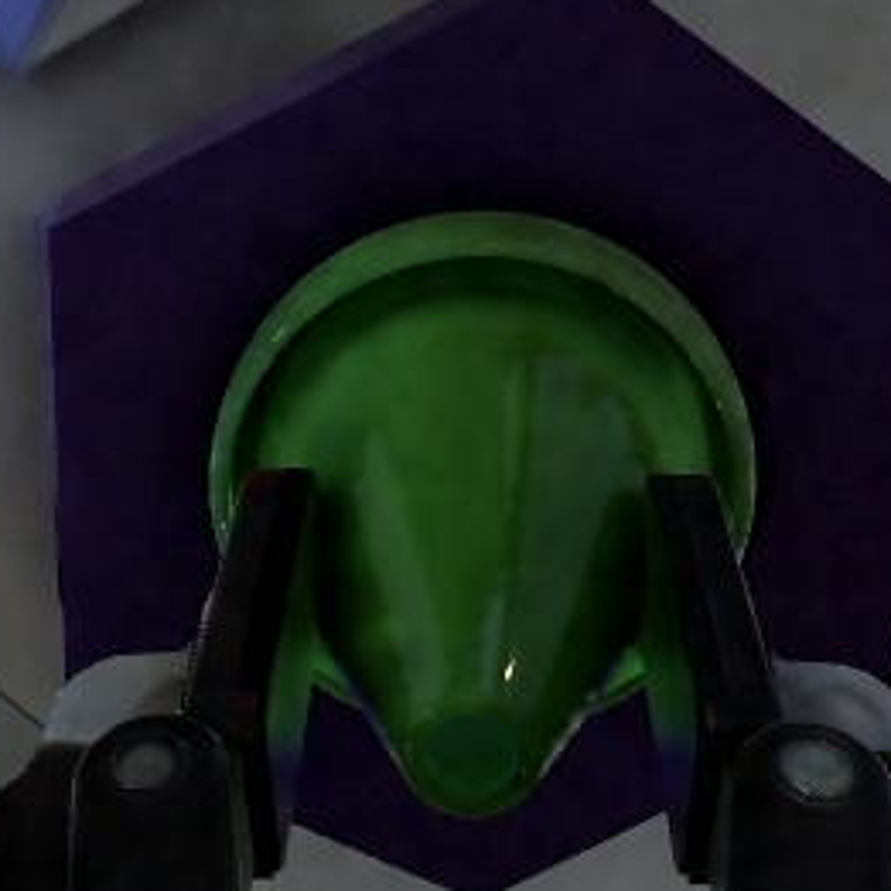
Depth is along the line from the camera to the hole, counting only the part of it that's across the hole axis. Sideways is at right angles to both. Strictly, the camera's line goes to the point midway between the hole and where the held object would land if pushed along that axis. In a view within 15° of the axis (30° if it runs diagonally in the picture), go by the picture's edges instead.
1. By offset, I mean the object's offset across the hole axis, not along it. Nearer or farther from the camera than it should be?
nearer

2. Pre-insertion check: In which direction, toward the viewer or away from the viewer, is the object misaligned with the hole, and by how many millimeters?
Toward the viewer, 12.1 mm

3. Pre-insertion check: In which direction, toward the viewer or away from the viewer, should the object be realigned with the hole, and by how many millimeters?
Away from the viewer, 12.1 mm

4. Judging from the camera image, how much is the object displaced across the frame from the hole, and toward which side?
3.7 mm toward the left

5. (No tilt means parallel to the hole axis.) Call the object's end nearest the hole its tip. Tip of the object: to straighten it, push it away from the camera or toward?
Toward

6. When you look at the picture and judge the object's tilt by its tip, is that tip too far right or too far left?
The tip is too far right.

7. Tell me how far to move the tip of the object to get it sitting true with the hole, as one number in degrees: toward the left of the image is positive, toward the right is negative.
8.2°

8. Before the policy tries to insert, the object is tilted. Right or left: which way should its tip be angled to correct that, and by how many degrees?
Left, 8.2 degrees
